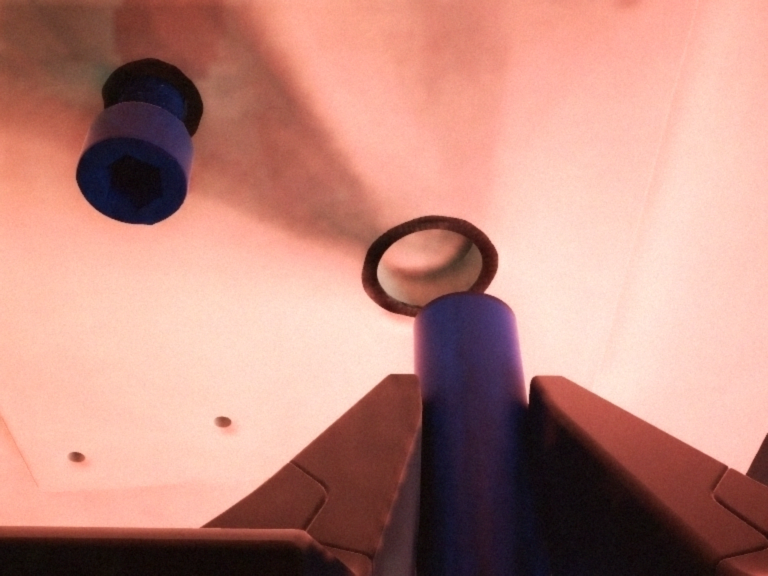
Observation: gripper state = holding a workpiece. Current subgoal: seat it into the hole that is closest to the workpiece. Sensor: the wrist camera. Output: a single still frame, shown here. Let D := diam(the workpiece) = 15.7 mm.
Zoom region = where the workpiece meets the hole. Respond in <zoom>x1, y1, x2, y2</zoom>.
<zoom>190, 116, 650, 576</zoom>
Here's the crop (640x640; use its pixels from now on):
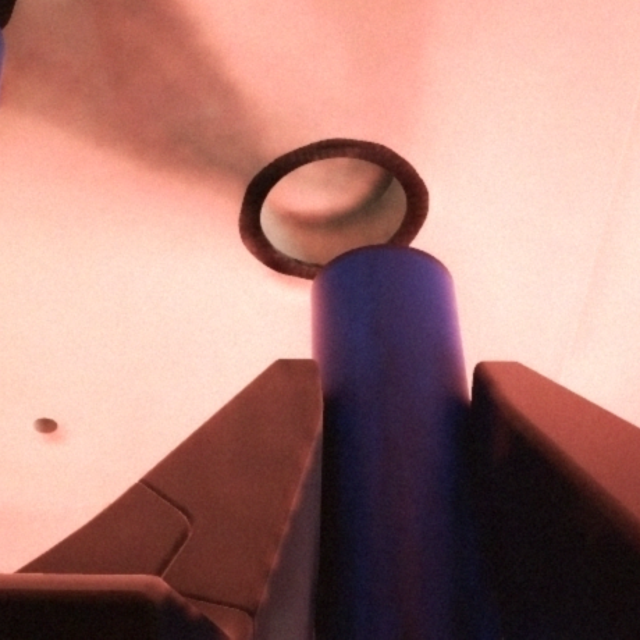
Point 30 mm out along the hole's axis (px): (372, 422)
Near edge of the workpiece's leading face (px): (372, 241)
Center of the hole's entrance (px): (334, 215)
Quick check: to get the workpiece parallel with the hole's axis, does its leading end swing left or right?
Left
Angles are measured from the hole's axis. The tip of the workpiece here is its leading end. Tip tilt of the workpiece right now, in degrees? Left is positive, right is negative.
-6°
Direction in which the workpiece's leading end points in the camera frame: [0.02, -0.71, 0.71]
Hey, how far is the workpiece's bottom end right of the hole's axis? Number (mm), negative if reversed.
3.6
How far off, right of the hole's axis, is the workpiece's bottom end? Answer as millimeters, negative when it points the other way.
3.6
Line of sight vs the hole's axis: 43°
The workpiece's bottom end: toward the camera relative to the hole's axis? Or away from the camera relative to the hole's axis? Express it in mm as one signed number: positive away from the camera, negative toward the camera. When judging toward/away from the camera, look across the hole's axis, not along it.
2.2
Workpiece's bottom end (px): (382, 291)
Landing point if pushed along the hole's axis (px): (367, 222)
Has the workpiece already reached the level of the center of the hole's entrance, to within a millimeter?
No
